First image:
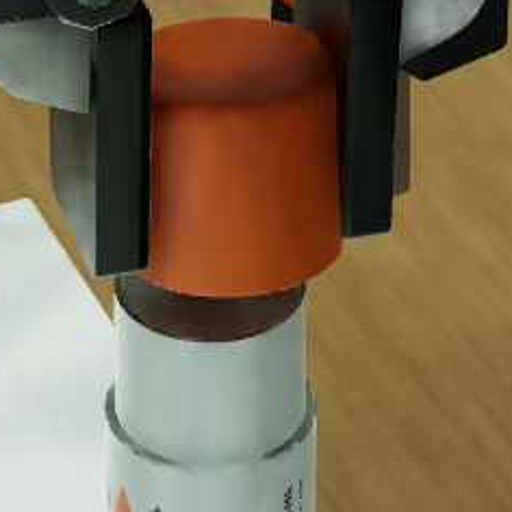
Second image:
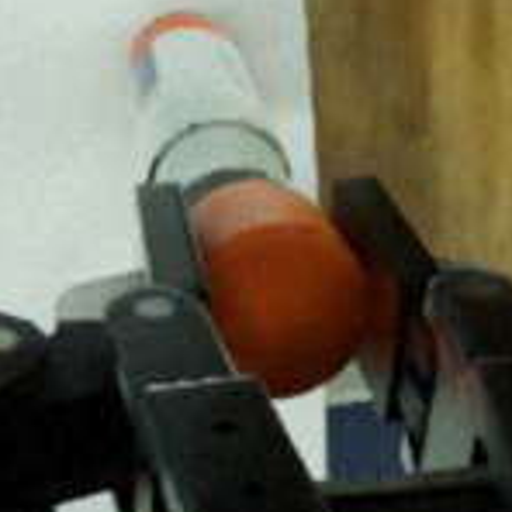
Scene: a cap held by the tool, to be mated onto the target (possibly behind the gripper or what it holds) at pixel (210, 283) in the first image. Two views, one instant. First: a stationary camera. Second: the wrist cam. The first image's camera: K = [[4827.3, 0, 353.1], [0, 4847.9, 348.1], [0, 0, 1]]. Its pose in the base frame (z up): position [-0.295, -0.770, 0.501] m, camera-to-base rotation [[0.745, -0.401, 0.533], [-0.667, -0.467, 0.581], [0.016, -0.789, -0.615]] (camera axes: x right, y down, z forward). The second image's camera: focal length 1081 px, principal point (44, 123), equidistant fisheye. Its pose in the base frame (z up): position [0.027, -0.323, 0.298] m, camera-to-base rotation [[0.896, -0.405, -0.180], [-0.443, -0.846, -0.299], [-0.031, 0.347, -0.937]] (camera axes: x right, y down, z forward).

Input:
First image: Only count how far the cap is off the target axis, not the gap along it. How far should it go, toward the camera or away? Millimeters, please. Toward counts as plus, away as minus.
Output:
-1.1 mm

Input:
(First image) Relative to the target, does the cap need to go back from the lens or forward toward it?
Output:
Back from the lens, 1.1 mm.

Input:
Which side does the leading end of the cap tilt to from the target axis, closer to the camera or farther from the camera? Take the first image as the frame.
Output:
closer

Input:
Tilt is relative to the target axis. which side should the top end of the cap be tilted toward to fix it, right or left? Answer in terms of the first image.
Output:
right

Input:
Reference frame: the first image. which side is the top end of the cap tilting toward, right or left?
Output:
left

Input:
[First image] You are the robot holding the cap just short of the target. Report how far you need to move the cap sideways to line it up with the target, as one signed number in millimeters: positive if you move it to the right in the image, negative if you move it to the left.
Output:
-2.7 mm
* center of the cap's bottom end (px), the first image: (231, 245)
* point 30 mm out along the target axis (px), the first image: (209, 84)
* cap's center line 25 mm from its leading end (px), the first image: (224, 61)
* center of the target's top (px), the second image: (233, 233)
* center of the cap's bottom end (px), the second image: (251, 261)
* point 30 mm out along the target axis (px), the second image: (259, 326)
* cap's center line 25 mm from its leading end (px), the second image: (279, 315)
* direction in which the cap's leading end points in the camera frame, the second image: [0.03, -0.18, 0.98]
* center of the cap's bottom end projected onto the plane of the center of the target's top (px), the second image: (246, 242)
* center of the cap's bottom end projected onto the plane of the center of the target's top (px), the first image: (231, 289)

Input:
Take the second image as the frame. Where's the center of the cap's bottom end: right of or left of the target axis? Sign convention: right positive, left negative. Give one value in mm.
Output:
1.6

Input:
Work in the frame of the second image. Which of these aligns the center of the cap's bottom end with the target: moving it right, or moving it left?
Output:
left
